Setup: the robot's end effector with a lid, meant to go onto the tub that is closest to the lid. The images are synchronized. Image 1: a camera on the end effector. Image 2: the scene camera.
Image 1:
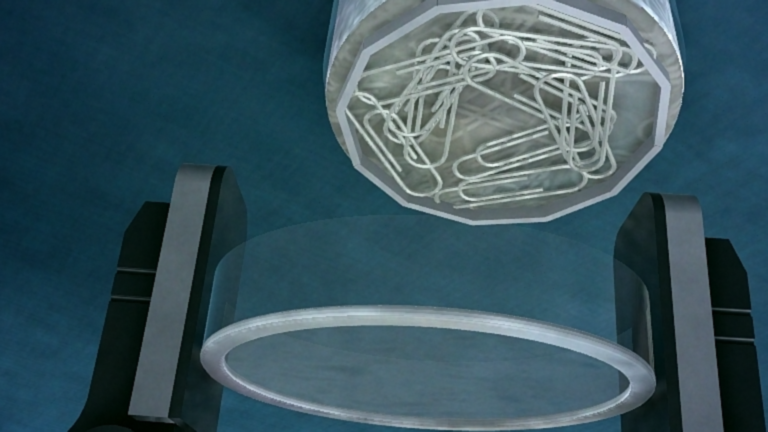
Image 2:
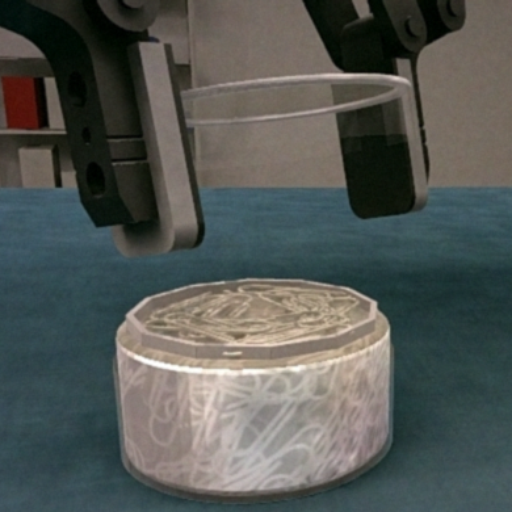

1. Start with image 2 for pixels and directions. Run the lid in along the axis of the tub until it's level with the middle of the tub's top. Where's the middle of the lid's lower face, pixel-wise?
[285, 297]

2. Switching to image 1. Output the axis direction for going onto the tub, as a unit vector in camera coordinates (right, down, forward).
[0.07, -0.80, 0.60]

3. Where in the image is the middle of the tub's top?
[499, 129]

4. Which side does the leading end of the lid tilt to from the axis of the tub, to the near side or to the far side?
Near side

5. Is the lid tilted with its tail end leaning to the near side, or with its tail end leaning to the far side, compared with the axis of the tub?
Far side

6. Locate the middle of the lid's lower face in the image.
[427, 305]

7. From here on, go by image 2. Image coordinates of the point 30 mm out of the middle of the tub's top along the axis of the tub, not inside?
[252, 172]

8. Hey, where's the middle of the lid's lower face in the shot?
[282, 154]

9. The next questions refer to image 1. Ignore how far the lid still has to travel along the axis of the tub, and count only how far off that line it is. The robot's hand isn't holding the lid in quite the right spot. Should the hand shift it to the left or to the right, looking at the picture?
It should shift it to the right.

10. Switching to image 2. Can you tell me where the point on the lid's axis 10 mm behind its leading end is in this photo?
[274, 108]

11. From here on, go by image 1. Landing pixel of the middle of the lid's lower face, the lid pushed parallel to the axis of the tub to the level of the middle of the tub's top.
[435, 135]

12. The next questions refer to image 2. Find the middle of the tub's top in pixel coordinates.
[257, 307]

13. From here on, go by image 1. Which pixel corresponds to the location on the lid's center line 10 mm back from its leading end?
[424, 373]

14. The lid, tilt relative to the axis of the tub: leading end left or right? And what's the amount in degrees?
Right, 0.8°

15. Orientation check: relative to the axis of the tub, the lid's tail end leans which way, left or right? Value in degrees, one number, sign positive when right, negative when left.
-0.8

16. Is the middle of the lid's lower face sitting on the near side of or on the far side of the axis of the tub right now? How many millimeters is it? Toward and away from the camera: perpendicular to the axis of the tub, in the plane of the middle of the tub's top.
Far side, 1.7 mm

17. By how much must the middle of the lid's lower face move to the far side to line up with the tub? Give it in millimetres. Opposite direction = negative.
-1.7
